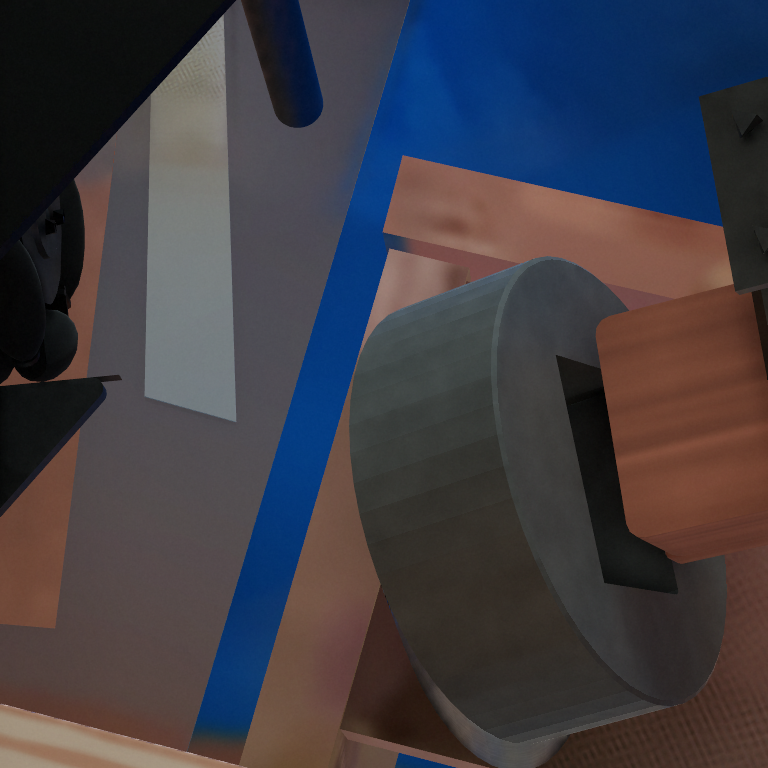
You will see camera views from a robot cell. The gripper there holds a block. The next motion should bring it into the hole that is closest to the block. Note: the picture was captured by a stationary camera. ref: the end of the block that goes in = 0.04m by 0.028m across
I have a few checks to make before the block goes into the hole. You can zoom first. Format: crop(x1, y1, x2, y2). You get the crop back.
crop(328, 220, 768, 660)
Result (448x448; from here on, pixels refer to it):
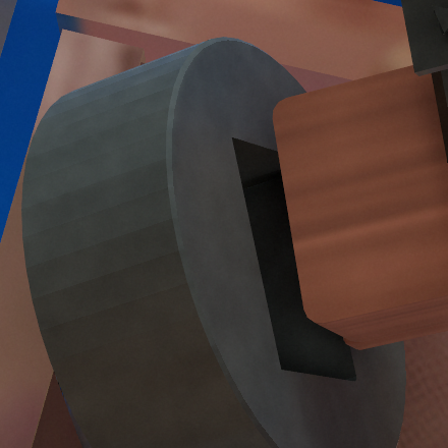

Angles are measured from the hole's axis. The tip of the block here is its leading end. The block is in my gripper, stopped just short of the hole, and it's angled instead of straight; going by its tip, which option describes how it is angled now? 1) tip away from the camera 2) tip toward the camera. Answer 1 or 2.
2

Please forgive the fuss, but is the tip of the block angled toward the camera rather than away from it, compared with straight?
Yes

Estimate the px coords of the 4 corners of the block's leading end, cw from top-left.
(269, 102), (320, 138), (356, 352), (306, 326)

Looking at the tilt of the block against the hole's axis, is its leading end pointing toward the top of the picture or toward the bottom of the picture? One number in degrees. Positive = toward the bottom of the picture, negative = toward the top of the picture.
-5

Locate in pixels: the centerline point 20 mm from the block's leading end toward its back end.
(423, 202)

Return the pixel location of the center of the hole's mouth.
(295, 261)

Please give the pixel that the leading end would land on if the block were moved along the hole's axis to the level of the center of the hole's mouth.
(289, 236)

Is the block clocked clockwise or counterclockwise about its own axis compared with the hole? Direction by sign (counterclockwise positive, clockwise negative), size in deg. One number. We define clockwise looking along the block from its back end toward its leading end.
-2

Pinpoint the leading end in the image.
(313, 228)

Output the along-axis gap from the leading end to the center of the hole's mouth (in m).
0.0049 m

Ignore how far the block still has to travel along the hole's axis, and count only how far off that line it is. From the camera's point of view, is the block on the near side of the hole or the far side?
The far side.

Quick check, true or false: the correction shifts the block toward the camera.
True

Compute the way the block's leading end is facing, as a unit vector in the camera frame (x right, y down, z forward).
[-0.91, 0.23, 0.35]

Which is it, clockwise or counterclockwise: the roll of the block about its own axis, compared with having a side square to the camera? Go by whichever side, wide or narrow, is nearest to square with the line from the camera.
clockwise
